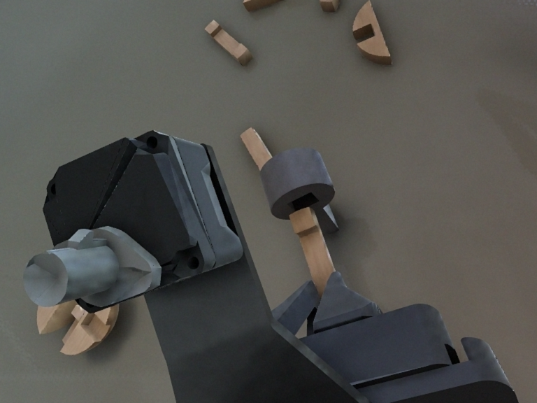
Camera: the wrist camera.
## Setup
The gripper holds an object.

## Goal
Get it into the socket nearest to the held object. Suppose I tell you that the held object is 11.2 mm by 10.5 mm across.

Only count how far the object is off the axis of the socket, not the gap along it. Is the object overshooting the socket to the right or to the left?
left

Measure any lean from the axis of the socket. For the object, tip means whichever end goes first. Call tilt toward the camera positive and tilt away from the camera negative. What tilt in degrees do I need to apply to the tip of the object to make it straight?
-7°

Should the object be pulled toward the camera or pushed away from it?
pulled

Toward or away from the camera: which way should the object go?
Toward the camera
